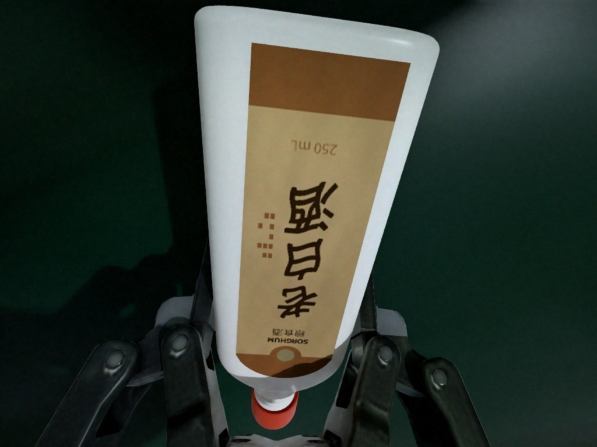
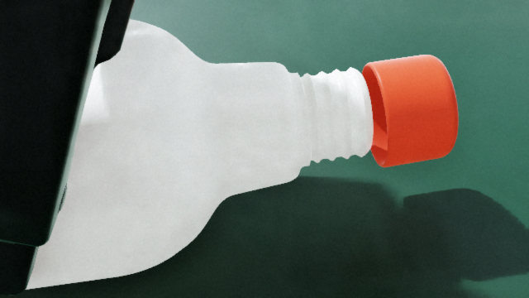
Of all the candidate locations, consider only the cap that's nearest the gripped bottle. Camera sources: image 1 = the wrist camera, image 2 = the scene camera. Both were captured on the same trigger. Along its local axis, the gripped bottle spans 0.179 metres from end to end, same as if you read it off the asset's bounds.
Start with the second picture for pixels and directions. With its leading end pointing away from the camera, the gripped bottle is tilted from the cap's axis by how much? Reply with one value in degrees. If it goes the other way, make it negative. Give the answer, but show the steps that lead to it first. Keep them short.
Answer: If it were straight, the gripped bottle would be seen about 78° from end-on
It's seen about 77° from end-on
Its rear end leans 78 - 77 = 1° toward the camera, so its leading end points away from the camera
Final answer: 1
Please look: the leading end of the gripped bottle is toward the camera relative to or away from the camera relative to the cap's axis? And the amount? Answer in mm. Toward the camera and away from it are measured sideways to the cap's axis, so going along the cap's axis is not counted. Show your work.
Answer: The second picture: leading end at (362, 111), cap at (373, 115)
The first picture: leading end at (274, 390), cap at (275, 389)
Let g be the gap along the axis, d the offset away from the second picture's camera, and s the offset downward in the second picture
s ≈ -1.5 mm
In the second picture it looks 2.7 mm out along the axis: 0.98 g + 0.22 d = 2.7
In the first picture it looks -0.5 mm across the axis (right is positive): 0.78 d - 0.63 s = -0.5
Solving: g = 3.2 mm, d = -1.9 mm
Final answer: 1.9 mm toward
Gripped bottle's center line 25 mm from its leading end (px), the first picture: (277, 365)
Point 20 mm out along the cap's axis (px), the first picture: (277, 369)
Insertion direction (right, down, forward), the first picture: [-0.11, 0.87, 0.47]
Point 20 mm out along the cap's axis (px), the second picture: (301, 126)
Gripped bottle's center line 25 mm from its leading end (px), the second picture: (271, 123)
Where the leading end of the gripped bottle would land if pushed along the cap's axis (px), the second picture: (374, 109)
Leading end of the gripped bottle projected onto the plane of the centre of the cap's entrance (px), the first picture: (274, 393)
